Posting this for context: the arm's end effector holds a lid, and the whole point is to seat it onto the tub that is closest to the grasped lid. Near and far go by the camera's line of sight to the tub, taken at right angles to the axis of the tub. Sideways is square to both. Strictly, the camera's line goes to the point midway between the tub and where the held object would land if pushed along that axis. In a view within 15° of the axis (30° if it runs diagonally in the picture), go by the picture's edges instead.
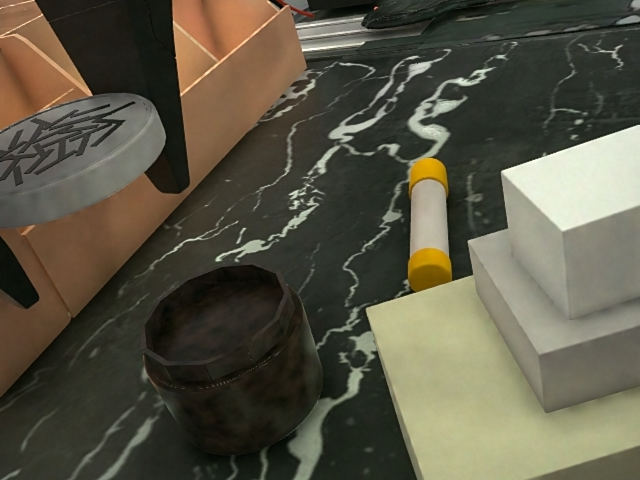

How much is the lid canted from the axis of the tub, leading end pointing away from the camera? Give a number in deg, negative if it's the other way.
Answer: 2.9
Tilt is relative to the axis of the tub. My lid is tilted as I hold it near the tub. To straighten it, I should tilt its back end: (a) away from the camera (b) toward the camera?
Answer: a
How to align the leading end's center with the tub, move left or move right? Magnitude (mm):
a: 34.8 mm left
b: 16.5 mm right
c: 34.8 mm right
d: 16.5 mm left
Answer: b
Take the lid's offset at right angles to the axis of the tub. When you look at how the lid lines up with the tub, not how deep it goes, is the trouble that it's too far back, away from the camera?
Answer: Yes
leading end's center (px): [69, 169]
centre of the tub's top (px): [213, 309]
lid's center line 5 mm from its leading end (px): [59, 151]
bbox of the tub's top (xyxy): [140, 262, 287, 365]
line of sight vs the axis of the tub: 56.0°
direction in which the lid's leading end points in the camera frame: [0.23, 0.79, 0.56]
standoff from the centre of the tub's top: 47.7 mm
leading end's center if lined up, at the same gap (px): [142, 152]
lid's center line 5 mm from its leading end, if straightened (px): [59, 150]
